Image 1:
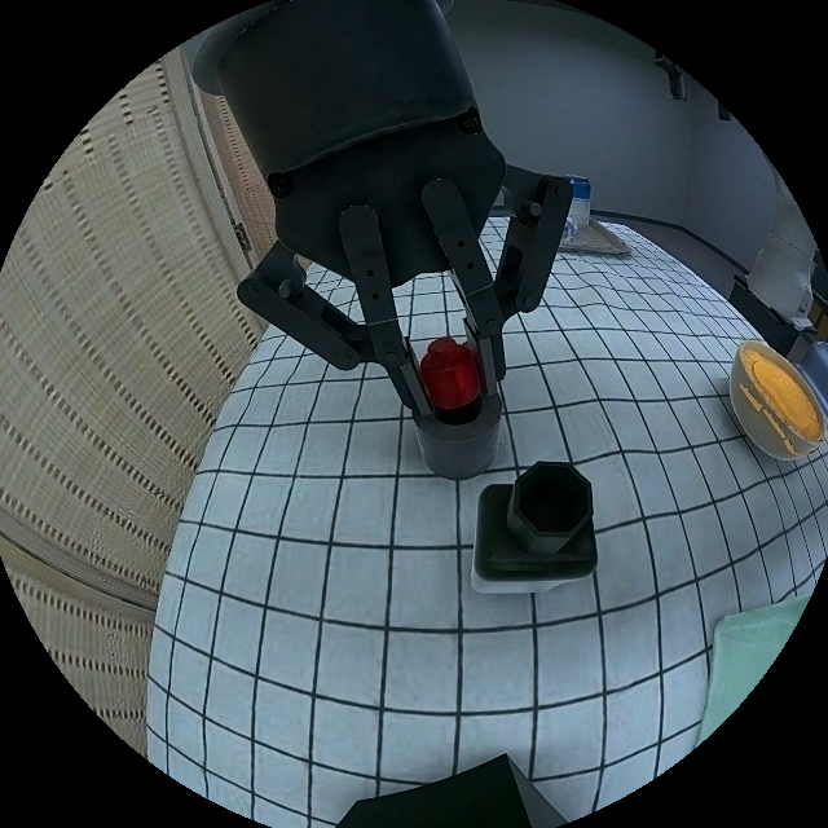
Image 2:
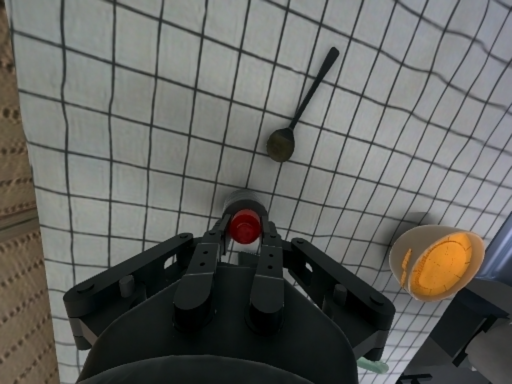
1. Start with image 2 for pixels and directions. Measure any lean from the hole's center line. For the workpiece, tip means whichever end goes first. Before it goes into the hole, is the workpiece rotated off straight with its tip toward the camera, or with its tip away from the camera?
It's rotated with its tip away from the camera.

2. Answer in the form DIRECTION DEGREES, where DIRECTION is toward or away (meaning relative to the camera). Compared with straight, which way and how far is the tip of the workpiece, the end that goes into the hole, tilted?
away 11.3

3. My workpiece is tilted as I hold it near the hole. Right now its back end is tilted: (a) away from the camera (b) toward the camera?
b

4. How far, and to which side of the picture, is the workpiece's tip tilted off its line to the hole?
6.2° to the right

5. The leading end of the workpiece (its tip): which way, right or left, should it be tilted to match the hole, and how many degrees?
Left, 6.2°

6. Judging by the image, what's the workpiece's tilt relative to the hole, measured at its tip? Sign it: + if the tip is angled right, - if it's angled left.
6.2°

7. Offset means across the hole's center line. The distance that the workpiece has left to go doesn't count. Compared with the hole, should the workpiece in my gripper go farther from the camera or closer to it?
It should go farther from the camera.
